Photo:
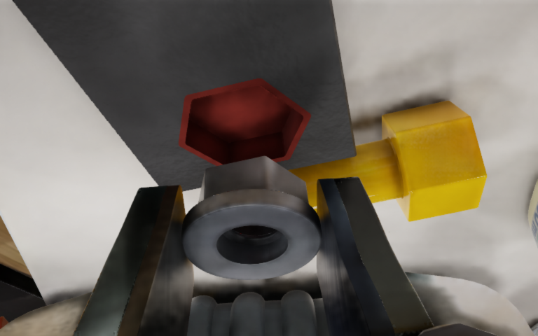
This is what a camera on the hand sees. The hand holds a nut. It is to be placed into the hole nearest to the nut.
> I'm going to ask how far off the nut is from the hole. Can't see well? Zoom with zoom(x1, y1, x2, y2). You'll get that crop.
zoom(130, 40, 380, 290)
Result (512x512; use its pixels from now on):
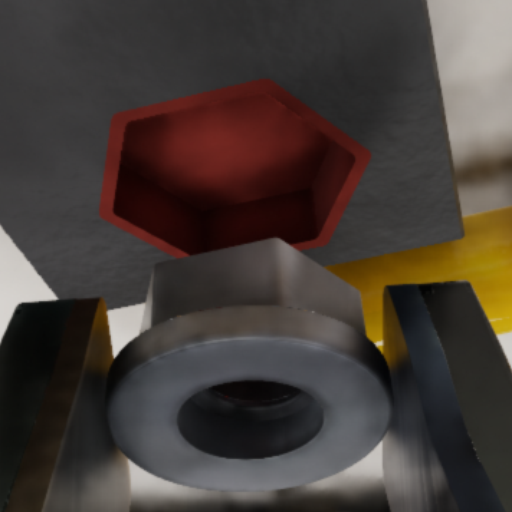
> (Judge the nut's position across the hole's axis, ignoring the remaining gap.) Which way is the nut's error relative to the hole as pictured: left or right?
Right
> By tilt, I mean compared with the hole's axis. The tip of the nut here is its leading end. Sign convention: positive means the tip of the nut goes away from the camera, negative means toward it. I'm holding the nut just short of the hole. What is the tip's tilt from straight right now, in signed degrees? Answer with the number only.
5
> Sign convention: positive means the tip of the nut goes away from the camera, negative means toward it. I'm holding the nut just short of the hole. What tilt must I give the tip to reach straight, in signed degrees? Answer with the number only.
-5
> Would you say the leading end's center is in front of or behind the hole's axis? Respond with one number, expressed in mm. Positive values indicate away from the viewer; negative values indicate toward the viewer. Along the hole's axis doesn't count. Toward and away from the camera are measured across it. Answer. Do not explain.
3
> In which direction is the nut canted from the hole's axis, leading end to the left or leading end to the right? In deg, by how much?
right, 1°
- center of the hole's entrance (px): (229, 185)
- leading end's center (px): (245, 312)
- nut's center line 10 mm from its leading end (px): (249, 404)
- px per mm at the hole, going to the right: 10.4
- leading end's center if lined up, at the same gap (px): (235, 295)
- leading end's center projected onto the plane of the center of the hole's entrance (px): (239, 203)
